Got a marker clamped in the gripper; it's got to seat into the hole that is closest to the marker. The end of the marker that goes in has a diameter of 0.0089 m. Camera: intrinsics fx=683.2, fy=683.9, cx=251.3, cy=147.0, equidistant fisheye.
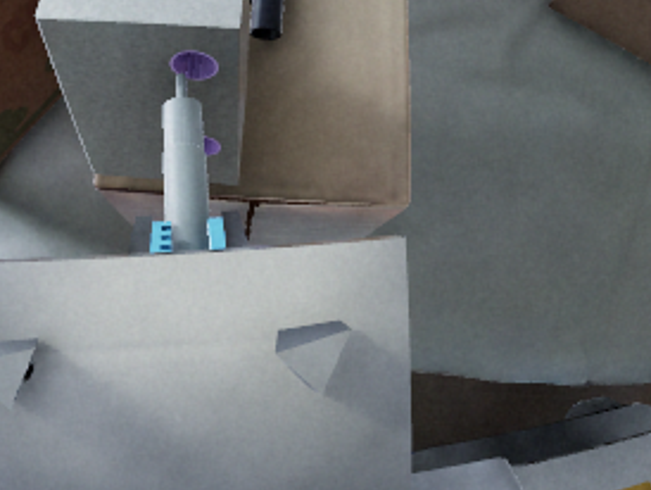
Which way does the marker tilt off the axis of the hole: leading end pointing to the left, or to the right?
Left
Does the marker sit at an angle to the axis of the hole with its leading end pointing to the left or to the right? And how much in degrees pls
Left, 9.2°
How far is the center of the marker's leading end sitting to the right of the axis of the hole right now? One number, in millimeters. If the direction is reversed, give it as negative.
-2.9
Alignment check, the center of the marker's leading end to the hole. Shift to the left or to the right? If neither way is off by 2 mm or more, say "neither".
Right
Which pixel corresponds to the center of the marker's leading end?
(180, 73)
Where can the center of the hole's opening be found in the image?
(194, 65)
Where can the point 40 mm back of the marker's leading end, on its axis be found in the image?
(188, 228)
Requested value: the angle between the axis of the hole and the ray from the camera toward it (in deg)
54.4°
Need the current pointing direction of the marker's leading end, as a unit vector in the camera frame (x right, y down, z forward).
[-0.09, -0.88, 0.47]
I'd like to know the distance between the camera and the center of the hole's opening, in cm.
16.8 cm
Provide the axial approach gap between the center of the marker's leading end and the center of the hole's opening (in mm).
3.4 mm
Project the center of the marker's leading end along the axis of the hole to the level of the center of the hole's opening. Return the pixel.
(182, 62)
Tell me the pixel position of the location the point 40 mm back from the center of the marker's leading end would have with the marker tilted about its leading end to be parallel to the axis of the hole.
(158, 227)
